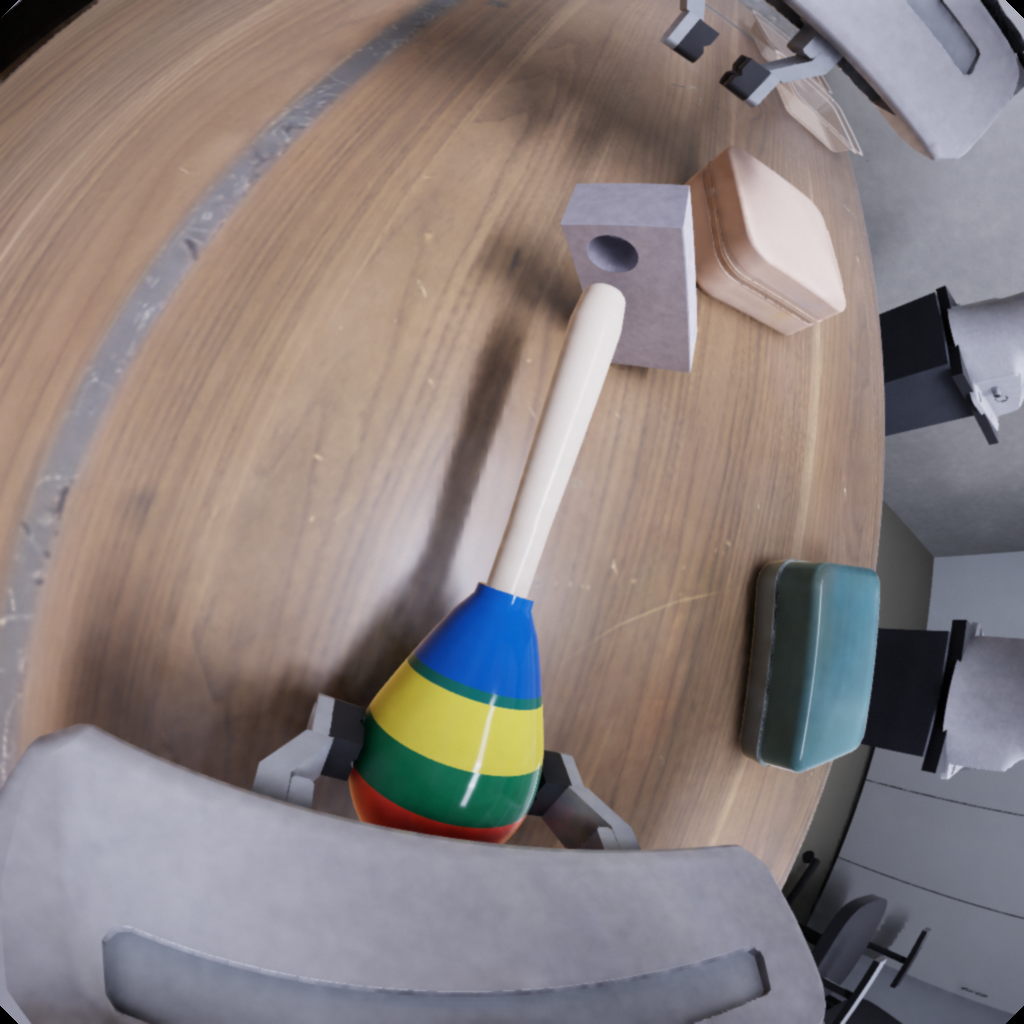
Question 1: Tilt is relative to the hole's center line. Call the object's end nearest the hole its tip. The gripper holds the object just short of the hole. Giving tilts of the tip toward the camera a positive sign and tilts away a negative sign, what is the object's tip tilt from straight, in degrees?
+7°
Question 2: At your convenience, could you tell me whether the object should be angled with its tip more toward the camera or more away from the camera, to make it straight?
Away
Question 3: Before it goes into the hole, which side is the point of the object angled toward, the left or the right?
It's angled toward the right.
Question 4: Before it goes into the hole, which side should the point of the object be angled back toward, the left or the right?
It should be angled back toward the left.
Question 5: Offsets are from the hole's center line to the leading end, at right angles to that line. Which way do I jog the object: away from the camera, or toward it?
toward
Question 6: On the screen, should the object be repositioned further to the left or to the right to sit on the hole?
It should be repositioned further to the left.
